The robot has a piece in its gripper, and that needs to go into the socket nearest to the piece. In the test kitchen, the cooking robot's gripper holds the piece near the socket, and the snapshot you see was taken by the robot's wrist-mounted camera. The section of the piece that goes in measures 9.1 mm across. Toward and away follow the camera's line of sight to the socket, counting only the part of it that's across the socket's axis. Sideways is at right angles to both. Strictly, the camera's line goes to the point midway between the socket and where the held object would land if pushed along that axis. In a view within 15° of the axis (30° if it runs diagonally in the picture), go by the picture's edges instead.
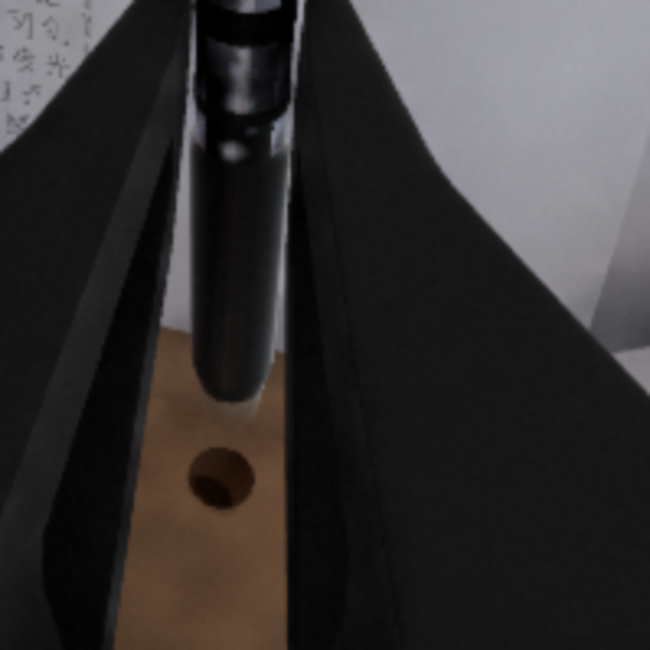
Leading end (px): (230, 438)
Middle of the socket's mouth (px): (221, 477)
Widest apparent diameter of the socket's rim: 68 px
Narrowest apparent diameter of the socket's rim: 60 px
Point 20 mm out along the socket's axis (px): (246, 443)
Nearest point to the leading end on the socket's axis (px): (249, 439)
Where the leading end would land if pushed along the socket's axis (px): (203, 477)
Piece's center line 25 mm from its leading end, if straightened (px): (268, 381)
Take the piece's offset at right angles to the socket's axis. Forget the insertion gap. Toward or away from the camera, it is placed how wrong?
Too much toward the camera
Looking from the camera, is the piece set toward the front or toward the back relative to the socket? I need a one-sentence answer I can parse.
It is set toward the front.
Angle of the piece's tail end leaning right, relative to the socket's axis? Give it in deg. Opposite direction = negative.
-16
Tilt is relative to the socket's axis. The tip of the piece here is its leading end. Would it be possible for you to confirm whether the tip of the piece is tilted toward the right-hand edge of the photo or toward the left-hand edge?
It is tilted toward the right-hand edge.
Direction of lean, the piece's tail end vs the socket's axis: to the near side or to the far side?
Far side
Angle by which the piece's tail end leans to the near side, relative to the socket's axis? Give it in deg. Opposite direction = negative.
-9
